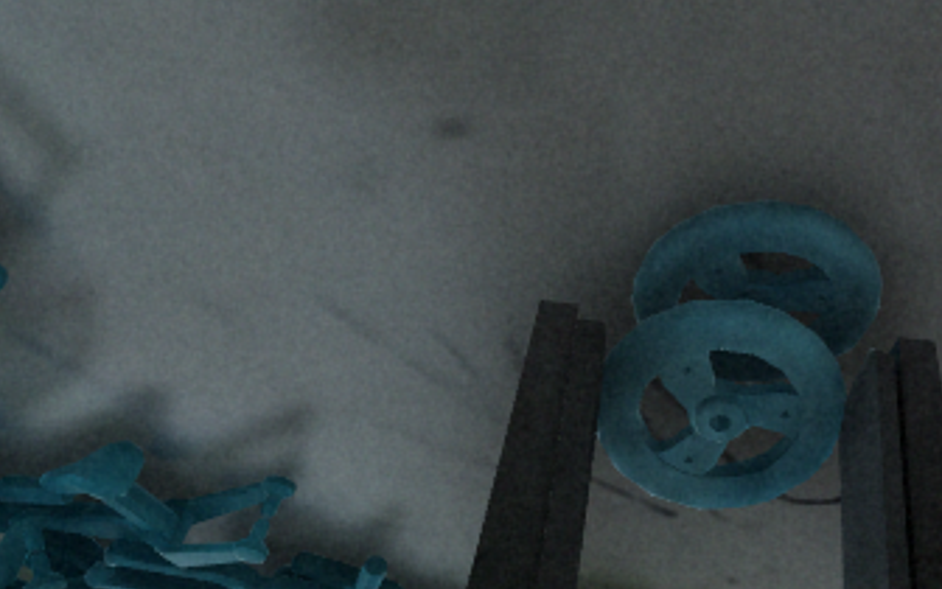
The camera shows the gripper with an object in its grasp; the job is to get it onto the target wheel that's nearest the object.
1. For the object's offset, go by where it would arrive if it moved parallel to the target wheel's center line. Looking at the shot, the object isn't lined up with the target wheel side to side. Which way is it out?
Left

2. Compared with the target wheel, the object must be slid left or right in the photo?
Right

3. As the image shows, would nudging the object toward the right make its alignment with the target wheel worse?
No

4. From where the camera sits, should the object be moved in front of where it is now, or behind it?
in front

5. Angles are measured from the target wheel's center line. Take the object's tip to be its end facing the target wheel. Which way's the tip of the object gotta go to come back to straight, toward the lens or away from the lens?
Toward

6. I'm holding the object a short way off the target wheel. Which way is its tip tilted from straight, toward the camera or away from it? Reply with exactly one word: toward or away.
away

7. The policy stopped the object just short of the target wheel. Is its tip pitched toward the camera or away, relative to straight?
Its tip is pitched away from the camera.
